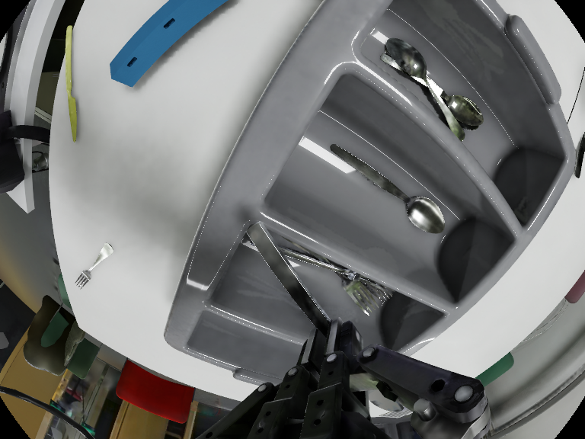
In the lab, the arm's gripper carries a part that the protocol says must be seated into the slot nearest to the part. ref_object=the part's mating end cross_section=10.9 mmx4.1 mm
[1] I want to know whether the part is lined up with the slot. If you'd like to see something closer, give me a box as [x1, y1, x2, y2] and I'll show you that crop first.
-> [0, 0, 360, 360]
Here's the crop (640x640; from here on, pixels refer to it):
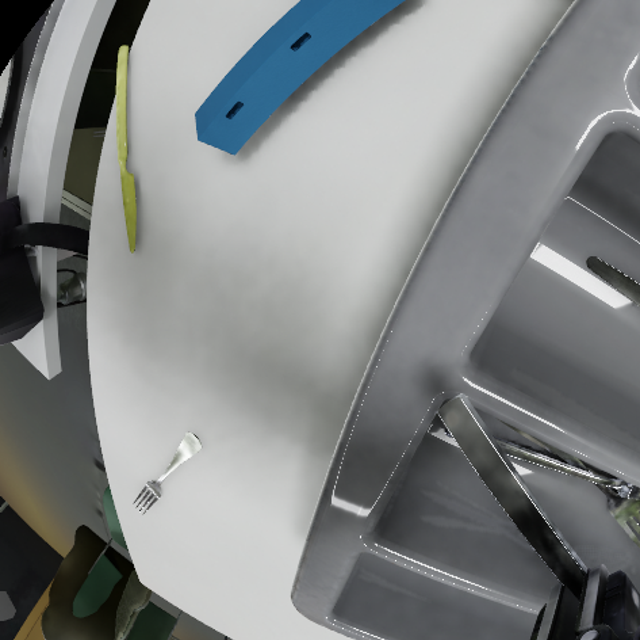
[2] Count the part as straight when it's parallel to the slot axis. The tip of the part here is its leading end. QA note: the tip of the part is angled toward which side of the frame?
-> Left
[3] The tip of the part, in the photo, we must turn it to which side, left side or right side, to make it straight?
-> right
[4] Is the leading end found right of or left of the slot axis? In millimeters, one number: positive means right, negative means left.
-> -9
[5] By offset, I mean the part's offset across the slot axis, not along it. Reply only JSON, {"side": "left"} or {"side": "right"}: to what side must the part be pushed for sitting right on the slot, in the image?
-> {"side": "right"}
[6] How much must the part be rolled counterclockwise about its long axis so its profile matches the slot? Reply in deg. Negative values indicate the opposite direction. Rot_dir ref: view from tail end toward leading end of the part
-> 1
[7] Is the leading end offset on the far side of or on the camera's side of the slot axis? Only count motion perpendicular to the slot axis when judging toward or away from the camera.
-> far side
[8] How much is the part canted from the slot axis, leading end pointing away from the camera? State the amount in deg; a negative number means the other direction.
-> -11
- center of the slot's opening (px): [300, 41]
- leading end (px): [448, 401]
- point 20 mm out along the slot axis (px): [308, 58]
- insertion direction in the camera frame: [-0.49, -0.87, 0.07]
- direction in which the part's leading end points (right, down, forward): [-0.56, -0.82, -0.12]
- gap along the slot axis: 197 mm
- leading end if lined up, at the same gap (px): [475, 384]
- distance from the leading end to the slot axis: 11 mm
